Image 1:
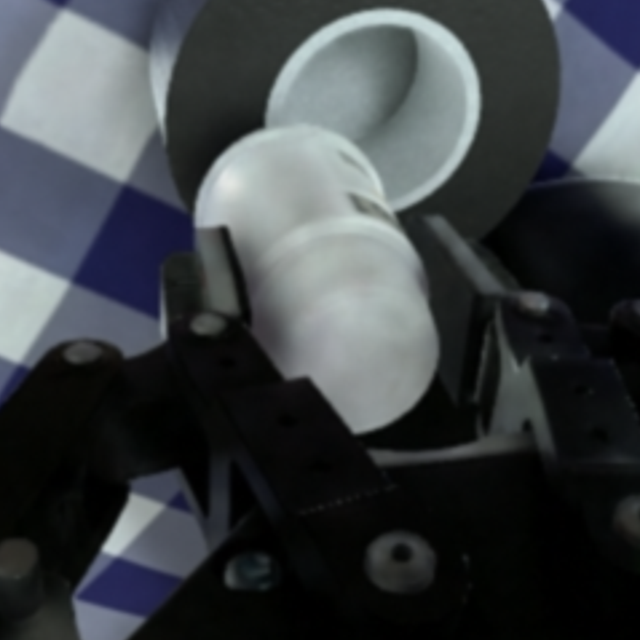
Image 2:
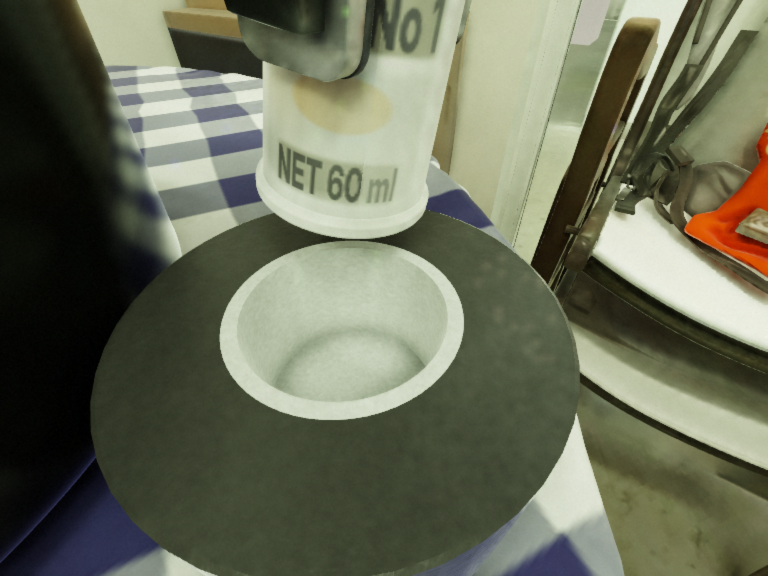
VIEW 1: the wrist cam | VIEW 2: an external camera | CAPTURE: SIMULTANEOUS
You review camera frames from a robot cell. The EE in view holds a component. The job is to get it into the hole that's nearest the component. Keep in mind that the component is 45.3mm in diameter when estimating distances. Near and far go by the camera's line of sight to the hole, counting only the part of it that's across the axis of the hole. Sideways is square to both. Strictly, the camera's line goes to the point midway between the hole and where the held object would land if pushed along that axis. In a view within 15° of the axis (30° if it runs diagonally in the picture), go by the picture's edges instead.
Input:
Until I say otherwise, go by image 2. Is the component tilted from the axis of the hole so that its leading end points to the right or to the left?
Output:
Left
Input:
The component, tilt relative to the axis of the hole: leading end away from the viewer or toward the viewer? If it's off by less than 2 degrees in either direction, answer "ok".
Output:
Away
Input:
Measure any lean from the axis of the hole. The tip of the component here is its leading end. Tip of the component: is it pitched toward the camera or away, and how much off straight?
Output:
Away, 4°
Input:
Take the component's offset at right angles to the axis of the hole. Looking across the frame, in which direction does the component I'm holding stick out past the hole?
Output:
To the right.
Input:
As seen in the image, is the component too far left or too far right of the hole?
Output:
Too far right
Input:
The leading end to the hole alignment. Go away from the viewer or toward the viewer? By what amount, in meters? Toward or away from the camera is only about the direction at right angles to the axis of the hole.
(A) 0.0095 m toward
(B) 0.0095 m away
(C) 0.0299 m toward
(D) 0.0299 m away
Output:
C
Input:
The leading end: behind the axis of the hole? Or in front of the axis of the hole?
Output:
Behind
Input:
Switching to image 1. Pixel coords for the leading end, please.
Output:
(289, 215)
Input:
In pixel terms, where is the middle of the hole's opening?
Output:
(376, 119)
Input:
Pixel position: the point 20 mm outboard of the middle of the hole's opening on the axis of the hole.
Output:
(402, 155)
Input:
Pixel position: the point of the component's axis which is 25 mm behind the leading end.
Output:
(309, 258)
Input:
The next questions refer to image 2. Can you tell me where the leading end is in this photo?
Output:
(344, 188)
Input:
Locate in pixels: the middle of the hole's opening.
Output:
(344, 309)
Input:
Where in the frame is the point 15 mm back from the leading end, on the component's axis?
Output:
(350, 133)
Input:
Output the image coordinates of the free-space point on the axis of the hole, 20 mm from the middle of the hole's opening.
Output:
(336, 240)
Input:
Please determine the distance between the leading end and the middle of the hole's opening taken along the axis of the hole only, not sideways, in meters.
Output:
0.0162
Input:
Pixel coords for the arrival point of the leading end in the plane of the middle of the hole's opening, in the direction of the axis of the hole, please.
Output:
(348, 237)
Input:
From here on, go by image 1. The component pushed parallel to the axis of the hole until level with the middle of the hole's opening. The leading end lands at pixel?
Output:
(275, 182)
